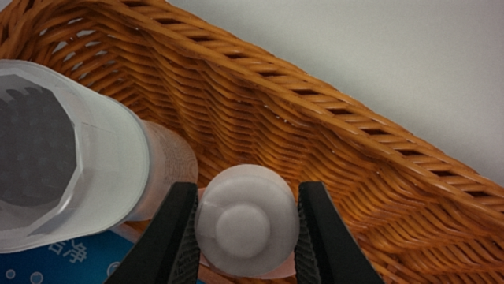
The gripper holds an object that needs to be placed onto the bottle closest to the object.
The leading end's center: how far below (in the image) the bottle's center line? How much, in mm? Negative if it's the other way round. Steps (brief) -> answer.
Leading end at x=248, y=209, bottle at x=235, y=242
Gap along the axis ≈ 6.0 mm
Pushed straight on, it lands at x=249, y=208
Its miss has a component of 34.4 px up in the image
Scale that way ≈ 3.62 px/mm
Offset = 34.4 / 3.62 = 9.5 mm
=> -9.5
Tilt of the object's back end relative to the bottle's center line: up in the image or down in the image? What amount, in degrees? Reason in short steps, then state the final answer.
Leading end at x=248, y=209
10 mm back along its center line: x=247, y=221
If it were straight, that would be at x=247, y=211
The difference has a component of 10.3 px down in the image
At about 4.11 px/mm, that's 10.3 / 4.11 = 2.5 mm
Its back end leans asin(2.5 / 10) = 14° that way, so its leading end points up in the image
=> Down, 14 degrees
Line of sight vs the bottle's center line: 8 degrees
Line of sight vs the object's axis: 18 degrees
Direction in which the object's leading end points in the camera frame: [0.02, -0.16, 0.99]
